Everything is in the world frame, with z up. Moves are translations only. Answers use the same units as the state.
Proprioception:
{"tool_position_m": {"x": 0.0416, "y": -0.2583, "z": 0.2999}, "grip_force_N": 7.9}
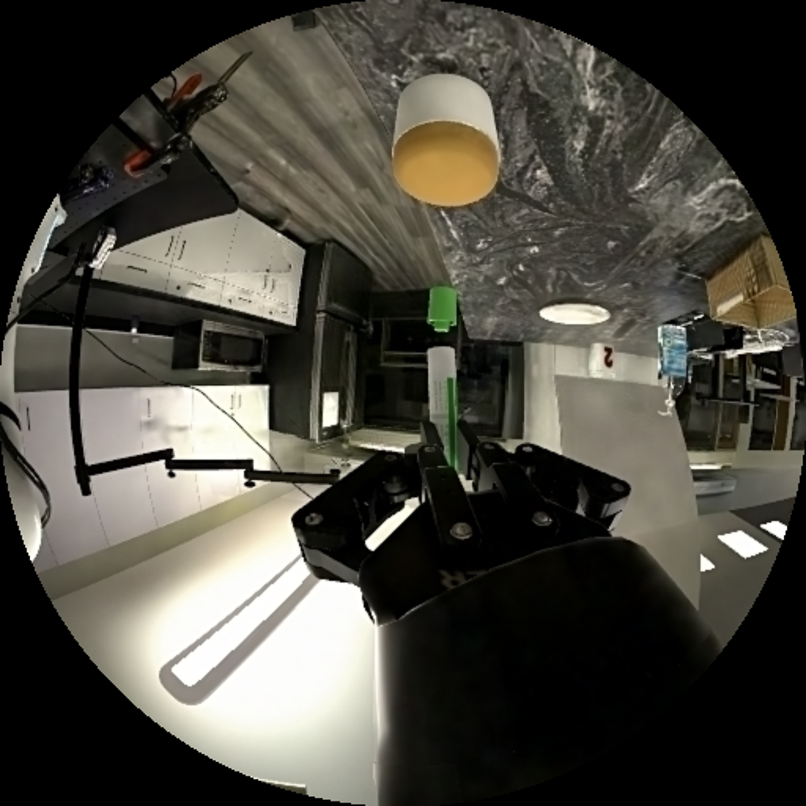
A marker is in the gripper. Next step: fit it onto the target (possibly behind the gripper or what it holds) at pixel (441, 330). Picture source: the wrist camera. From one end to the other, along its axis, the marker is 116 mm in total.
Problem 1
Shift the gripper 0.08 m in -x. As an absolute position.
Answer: {"x": -0.0384, "y": -0.2583, "z": 0.2999}
